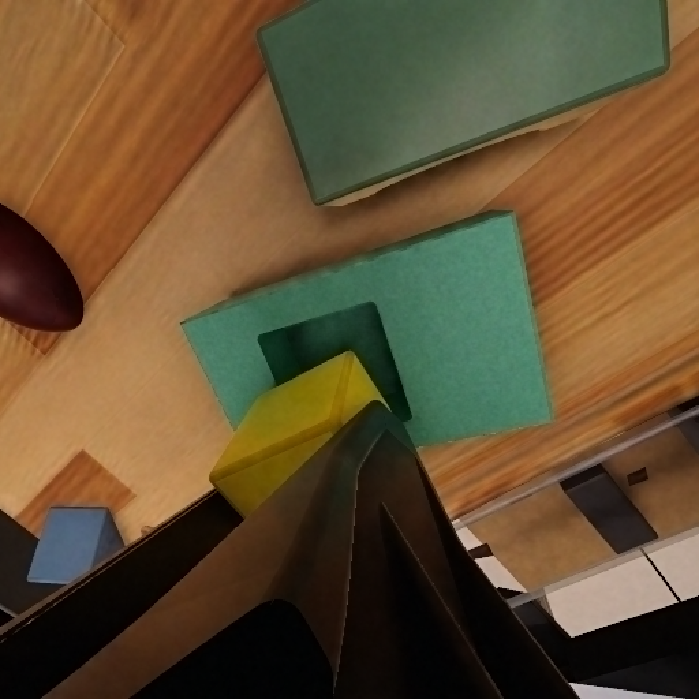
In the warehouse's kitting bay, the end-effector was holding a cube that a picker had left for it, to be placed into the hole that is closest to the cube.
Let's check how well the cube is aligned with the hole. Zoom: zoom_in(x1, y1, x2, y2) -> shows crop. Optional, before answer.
zoom_in(170, 250, 510, 590)
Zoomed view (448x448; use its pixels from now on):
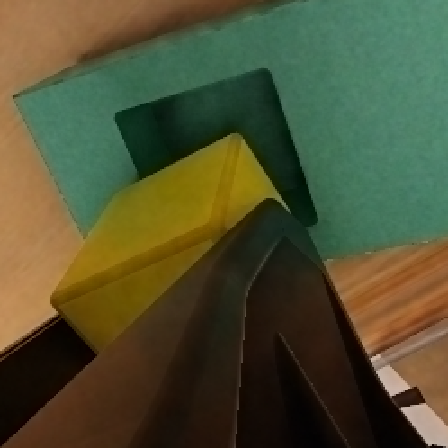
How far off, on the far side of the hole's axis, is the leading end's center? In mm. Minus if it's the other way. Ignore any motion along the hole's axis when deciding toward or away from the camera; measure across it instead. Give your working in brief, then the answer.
Leading end at (215, 222), hole at (216, 169)
Gap along the axis ≈ 2.0 mm
Pushed straight in, it lands at (217, 216)
Its miss has a component of 43.8 px farther from the camera
Scale that way ≈ 4.52 px/mm
Offset = 43.8 / 4.52 = 9.7 mm
Final answer: +9.7
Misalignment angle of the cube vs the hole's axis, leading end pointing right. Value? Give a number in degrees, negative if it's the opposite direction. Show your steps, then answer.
Leading end at (215, 222)
10 mm back along its center line: (207, 255)
If it were straight, that would be at (205, 252)
The difference has a component of 3.7 px right
At about 5.76 px/mm, that's 3.7 / 5.76 = 0.6 mm
Its back end leans asin(0.6 / 10) = 3° that way, so its leading end points left
Final answer: -3
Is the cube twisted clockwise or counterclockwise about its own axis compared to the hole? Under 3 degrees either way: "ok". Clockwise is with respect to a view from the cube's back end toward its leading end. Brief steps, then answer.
Across its leading end, its midline runs from (156, 249) to (281, 192)
Matched to the hole, that would run from (149, 238) to (287, 205)
So it's rolled about 12° counterclockwise
Final answer: Counterclockwise
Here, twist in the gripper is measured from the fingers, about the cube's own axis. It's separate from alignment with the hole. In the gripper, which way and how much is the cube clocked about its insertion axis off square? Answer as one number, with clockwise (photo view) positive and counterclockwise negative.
3°
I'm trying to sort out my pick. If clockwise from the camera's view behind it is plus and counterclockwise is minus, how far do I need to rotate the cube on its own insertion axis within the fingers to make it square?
-3°
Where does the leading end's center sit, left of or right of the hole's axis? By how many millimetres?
Right, 3.5 mm
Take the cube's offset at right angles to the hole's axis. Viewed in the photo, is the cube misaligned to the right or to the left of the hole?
Right
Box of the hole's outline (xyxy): [111, 65, 320, 255]
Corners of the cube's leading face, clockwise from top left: (112, 192), (239, 127), (318, 251), (196, 300)
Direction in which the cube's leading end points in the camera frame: [0.10, -0.41, 0.90]
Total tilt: 4 degrees
